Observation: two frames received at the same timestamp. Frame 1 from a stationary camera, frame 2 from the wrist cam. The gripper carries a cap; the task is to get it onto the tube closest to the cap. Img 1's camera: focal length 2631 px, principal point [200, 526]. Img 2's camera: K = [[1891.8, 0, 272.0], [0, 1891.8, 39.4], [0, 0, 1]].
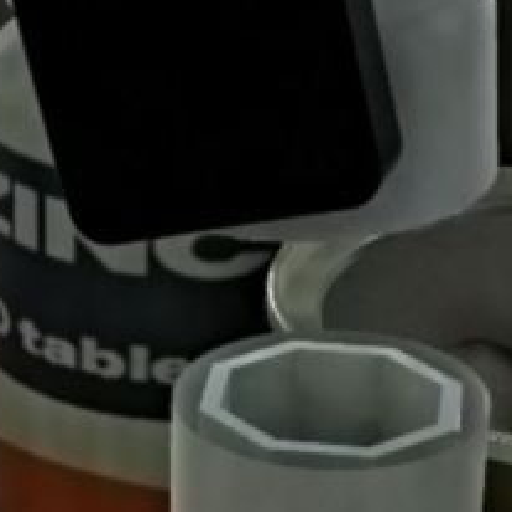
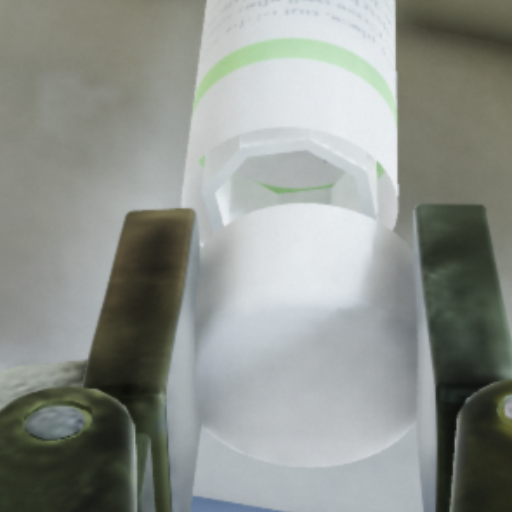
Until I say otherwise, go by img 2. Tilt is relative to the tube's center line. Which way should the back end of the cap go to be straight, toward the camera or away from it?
Away from the camera, by 5°.
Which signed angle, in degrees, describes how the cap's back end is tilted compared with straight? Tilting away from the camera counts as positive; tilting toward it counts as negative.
-5°
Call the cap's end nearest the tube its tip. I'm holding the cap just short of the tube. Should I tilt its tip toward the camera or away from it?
Toward the camera.
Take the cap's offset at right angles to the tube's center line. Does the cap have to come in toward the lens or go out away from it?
out
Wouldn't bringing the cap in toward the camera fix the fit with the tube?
No
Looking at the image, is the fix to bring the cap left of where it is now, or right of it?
The fix is to bring it left.
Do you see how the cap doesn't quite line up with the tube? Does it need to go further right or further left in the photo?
It needs to go further left.
